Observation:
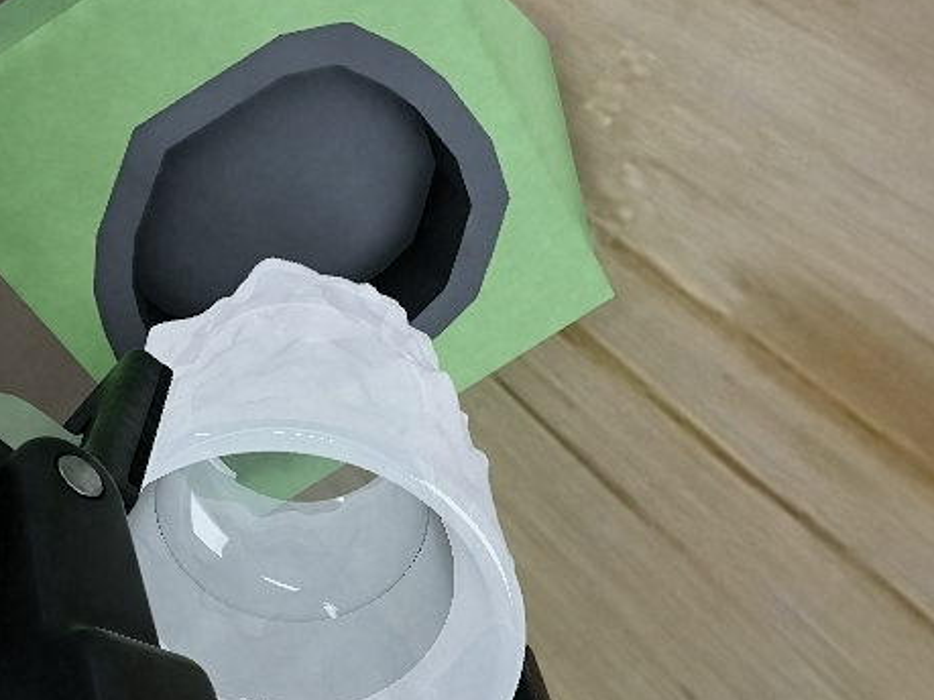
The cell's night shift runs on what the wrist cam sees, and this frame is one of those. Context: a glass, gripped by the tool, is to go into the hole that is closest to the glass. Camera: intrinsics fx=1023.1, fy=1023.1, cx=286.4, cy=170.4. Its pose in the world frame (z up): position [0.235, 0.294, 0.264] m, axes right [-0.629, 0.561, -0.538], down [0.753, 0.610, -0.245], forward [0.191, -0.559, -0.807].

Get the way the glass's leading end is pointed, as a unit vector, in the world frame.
[-0.08, -0.68, -0.73]
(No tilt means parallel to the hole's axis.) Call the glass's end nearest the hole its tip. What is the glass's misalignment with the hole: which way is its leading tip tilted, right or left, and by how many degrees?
Right, 12 degrees
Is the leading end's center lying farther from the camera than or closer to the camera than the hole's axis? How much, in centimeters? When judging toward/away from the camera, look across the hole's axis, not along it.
farther, 2.48 cm
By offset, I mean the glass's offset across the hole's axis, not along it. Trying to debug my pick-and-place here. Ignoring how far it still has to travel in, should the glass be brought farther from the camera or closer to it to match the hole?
Closer
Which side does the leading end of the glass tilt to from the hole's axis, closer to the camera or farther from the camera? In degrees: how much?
farther, 12°
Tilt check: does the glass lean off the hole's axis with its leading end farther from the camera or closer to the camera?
farther
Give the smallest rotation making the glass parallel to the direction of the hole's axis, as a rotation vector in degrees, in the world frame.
[-17, -2, 4]
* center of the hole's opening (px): (296, 240)
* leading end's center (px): (285, 402)
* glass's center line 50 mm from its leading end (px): (261, 604)
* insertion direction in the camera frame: [-0.21, -0.40, 0.89]
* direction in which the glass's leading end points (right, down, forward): [0.06, -0.29, 0.95]
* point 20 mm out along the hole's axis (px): (325, 300)
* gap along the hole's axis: 0.78 cm
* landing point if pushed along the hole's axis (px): (276, 376)
